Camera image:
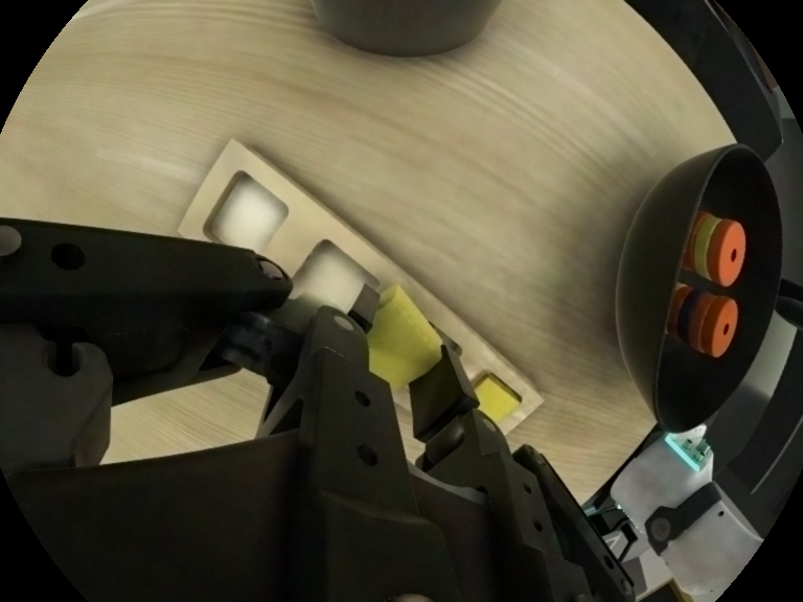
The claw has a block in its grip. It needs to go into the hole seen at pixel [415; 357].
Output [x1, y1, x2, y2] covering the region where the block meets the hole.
[180, 130, 480, 430]
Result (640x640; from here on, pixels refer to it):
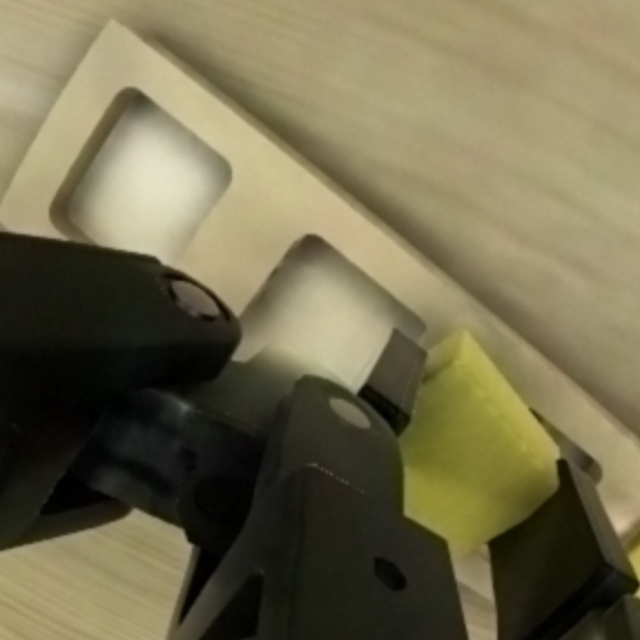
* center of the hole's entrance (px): (502, 486)
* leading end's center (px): (449, 431)
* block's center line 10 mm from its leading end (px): (444, 457)
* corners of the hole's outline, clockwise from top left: (500, 383), (610, 472), (504, 574), (394, 499)
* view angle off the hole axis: 29 deg
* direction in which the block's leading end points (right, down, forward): [0.05, -0.36, 0.93]
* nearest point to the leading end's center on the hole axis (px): (508, 521)
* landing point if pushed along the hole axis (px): (448, 403)
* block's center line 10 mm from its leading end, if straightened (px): (449, 454)
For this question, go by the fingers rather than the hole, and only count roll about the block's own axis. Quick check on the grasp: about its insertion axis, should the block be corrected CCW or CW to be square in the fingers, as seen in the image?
CCW
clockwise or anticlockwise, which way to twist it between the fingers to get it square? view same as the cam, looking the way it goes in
anticlockwise
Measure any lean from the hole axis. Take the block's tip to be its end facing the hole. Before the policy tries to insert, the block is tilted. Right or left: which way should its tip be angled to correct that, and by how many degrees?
Left, 6 degrees
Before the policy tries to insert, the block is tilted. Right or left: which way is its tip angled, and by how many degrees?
Right, 6 degrees
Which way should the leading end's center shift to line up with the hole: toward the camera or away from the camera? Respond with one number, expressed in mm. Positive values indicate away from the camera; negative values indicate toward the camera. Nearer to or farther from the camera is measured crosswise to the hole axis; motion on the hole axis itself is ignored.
21.5
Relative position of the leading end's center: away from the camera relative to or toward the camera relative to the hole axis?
toward
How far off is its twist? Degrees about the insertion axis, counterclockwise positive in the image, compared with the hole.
-12
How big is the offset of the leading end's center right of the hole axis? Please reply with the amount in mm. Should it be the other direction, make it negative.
-9.7
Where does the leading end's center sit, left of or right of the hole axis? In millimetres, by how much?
9.7 mm left
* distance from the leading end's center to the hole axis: 23.6 mm
